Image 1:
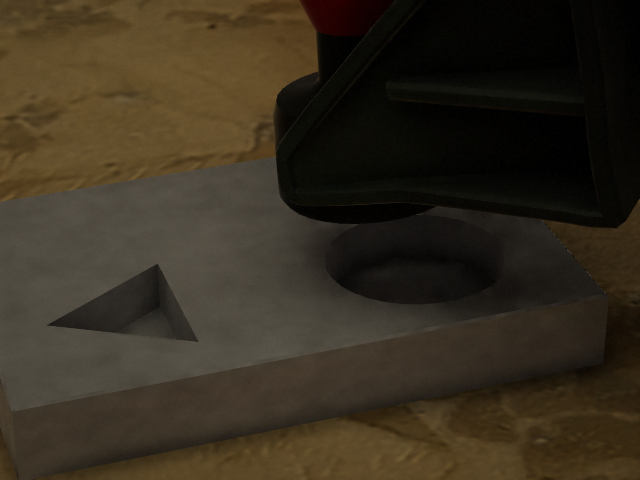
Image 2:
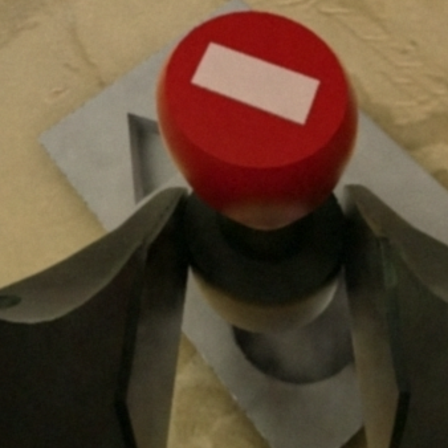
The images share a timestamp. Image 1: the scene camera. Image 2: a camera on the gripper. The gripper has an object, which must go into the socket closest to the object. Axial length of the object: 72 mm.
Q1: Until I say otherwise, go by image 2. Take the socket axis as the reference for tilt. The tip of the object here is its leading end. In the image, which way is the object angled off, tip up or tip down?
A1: Tip down

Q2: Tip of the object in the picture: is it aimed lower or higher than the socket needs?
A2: lower

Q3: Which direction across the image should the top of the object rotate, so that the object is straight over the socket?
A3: Left

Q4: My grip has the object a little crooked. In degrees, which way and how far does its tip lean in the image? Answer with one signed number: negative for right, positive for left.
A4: 2.9°

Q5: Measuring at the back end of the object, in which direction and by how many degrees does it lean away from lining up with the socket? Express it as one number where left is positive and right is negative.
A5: -2.9°

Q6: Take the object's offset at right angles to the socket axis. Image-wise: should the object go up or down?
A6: Down

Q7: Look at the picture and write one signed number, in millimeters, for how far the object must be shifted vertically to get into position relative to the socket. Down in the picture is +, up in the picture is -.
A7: +8 mm

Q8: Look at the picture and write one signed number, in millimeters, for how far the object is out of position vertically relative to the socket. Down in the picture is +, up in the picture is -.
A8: -8 mm

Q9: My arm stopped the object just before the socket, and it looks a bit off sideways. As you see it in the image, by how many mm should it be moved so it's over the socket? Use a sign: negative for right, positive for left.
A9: -7 mm

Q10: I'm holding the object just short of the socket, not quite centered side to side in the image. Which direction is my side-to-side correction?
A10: Rightward.
